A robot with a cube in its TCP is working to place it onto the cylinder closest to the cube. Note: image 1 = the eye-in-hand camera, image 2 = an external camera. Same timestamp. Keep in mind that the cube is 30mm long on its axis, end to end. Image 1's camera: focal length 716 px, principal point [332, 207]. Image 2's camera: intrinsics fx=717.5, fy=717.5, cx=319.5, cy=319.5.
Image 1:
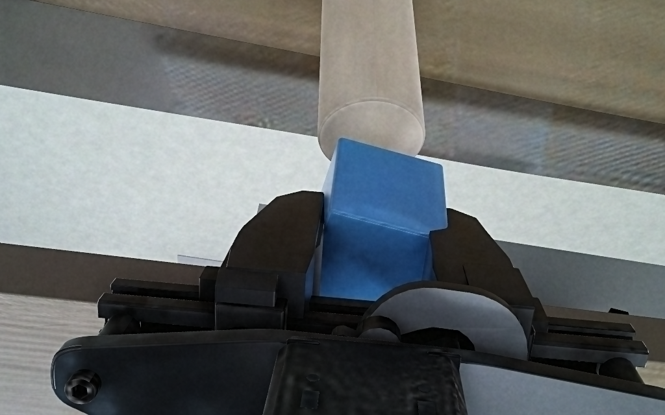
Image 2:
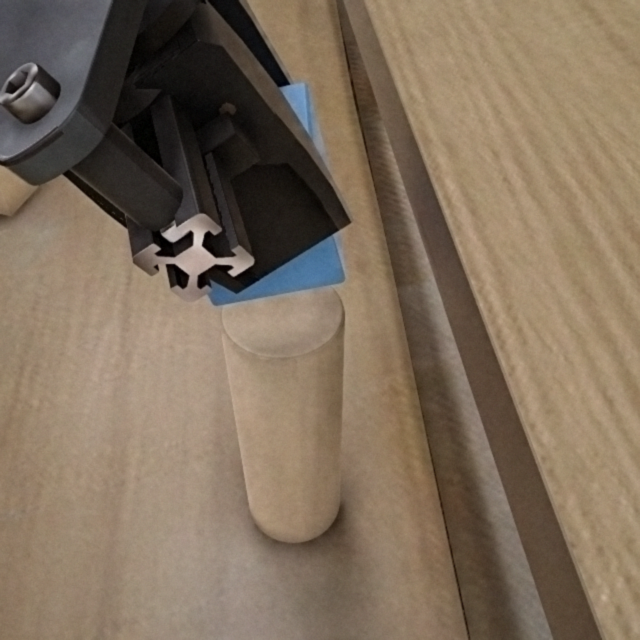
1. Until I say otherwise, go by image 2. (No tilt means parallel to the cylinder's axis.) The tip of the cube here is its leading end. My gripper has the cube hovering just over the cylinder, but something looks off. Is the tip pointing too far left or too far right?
Too far right.
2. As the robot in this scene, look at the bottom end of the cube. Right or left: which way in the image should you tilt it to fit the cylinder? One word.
left
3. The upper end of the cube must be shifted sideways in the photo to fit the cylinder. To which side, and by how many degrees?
Right, 12°
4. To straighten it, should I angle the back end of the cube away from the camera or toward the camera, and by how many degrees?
Away from the camera, 7 degrees
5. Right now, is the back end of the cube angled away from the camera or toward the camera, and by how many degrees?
Toward the camera, 7 degrees
